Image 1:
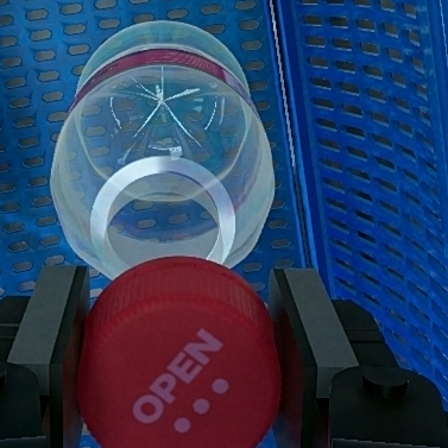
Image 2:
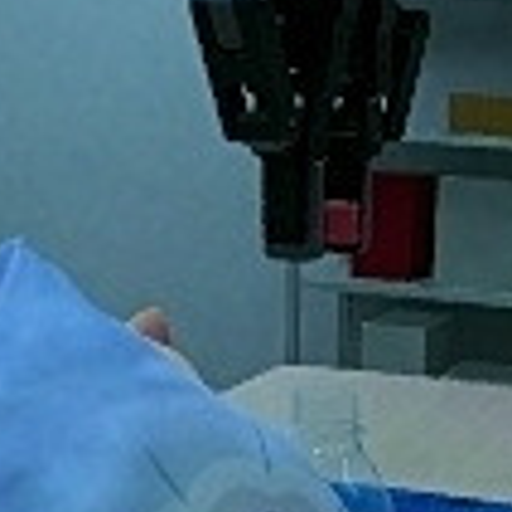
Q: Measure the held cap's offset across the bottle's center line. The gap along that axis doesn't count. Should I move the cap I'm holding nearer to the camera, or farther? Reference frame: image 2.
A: I should move it nearer.

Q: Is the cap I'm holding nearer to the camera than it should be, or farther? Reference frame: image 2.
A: It's farther than it should be.

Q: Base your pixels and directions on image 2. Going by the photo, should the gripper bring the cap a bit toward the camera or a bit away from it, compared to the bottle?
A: A bit toward the camera, 5 mm.

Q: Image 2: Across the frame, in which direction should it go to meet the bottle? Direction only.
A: right

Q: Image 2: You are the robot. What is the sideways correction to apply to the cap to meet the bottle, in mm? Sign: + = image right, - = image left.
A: +4 mm

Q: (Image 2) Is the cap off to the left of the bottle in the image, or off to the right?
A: It's off to the left.
